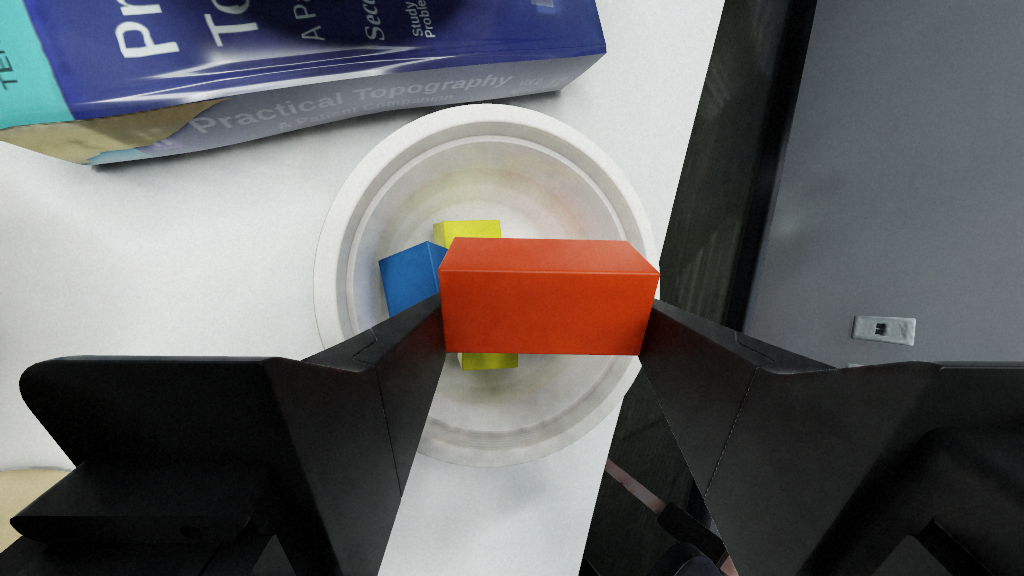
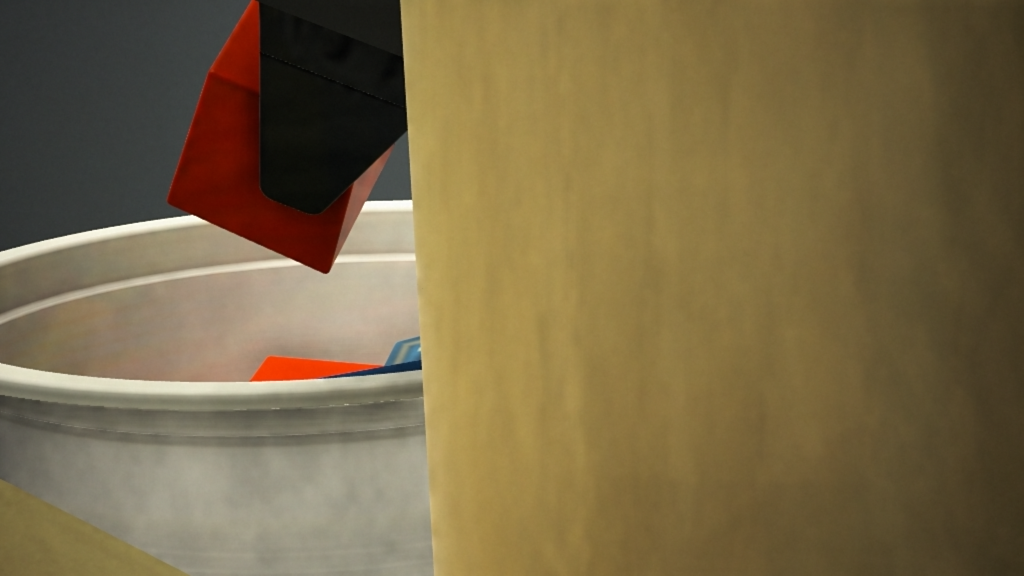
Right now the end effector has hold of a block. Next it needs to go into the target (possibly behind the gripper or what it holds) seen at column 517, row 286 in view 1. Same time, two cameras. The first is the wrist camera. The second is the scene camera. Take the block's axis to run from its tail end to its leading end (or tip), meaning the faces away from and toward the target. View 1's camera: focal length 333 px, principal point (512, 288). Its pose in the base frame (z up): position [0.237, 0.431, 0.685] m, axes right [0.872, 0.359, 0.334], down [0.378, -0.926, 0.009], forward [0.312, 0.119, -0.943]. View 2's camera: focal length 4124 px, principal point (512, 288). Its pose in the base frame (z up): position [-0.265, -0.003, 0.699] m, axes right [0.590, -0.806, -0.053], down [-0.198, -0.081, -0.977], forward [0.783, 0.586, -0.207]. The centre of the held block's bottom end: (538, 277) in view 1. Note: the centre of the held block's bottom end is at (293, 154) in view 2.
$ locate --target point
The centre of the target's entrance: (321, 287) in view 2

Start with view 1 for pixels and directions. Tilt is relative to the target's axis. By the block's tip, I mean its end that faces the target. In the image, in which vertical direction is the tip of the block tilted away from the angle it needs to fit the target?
Up

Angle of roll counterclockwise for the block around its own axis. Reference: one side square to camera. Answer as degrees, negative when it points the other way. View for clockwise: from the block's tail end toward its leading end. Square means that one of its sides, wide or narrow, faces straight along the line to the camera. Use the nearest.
-12

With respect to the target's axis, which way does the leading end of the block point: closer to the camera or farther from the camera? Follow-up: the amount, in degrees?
20° farther

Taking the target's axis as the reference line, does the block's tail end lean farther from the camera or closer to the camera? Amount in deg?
20° closer

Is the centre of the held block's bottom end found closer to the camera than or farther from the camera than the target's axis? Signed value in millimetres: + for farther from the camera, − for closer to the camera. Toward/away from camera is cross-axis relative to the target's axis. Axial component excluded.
-1

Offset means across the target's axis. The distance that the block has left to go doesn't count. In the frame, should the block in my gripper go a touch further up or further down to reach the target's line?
down

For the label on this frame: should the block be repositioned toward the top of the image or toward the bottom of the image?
Bottom
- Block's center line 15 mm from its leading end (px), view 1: (541, 298)
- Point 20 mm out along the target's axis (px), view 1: (536, 286)
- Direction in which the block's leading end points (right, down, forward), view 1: [0.00, -0.48, 0.88]
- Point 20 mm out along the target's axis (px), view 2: (314, 175)
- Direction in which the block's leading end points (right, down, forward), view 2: [-0.34, 0.75, 0.56]
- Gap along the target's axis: 24 mm
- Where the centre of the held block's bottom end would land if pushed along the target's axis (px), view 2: (301, 288)
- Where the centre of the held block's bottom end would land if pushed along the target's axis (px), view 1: (515, 278)

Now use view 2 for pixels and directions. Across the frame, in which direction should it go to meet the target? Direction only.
right

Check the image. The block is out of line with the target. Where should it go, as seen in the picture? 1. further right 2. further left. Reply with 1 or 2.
1
